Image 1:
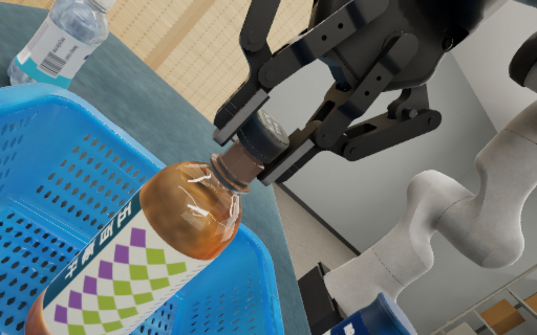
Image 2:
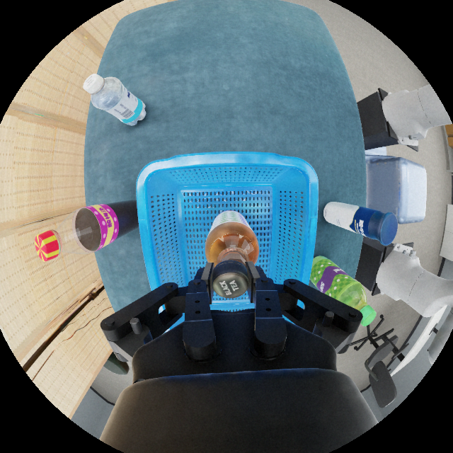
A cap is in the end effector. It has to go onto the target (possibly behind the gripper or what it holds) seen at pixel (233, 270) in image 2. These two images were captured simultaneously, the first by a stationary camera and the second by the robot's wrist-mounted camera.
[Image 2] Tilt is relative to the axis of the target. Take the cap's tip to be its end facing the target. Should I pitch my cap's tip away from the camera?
Yes.
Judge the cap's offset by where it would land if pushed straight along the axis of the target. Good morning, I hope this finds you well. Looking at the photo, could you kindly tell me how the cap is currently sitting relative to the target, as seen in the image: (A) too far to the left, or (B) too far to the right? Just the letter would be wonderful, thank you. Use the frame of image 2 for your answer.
A
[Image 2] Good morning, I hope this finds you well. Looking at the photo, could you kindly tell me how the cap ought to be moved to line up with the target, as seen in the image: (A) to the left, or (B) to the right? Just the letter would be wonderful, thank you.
B
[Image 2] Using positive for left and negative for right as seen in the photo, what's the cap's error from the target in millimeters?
+3.6 mm
